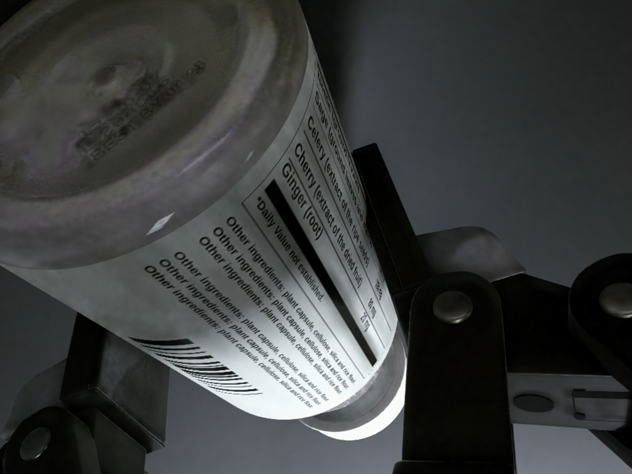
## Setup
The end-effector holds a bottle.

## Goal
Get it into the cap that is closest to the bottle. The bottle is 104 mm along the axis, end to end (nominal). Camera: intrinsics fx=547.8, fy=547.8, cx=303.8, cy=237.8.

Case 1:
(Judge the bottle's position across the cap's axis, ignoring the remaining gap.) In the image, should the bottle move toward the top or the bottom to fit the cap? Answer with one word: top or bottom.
top

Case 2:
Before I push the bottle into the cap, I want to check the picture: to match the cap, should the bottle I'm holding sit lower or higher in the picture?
higher

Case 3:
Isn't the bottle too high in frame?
No

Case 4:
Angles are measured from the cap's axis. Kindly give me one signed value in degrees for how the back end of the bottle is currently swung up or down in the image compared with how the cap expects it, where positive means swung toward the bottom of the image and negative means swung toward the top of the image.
+7°

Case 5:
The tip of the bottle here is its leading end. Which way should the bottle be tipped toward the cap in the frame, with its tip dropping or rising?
dropping

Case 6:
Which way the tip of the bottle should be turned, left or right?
It should be turned to the right.

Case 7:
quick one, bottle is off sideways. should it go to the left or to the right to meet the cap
to the left

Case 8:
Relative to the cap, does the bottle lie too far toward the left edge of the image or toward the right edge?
It lies too far toward the right edge.
